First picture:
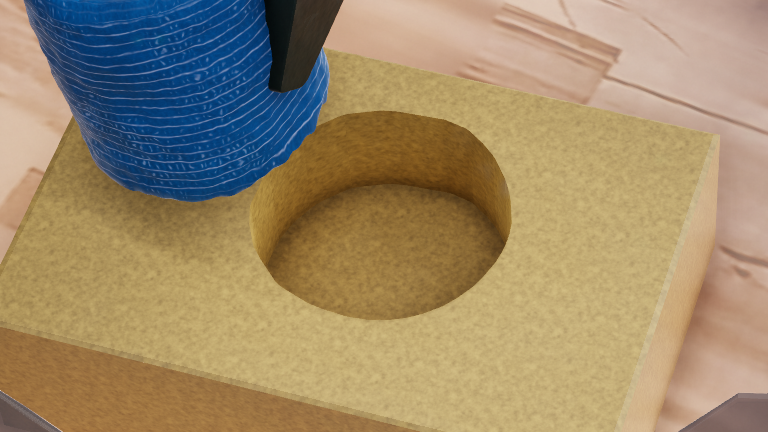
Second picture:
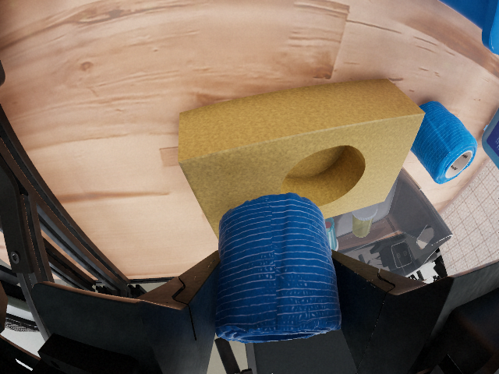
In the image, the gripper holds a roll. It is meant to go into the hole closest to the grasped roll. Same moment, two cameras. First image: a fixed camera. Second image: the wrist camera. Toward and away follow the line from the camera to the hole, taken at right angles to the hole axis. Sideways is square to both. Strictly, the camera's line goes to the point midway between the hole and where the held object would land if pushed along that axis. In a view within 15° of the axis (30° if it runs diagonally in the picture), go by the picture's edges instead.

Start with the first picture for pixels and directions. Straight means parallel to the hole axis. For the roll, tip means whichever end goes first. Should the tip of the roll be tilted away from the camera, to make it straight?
Yes

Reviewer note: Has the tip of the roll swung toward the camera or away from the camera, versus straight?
The tip has swung 7° toward the camera.

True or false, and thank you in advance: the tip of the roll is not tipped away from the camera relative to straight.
True

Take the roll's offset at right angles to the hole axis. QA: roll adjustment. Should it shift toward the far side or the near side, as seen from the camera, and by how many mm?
Near side, 16 mm

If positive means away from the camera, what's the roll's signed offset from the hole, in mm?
+16 mm

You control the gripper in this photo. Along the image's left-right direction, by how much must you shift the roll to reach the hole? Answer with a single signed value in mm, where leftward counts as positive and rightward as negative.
-31 mm

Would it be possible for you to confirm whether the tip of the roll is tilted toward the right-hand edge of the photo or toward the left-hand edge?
It is tilted toward the right-hand edge.
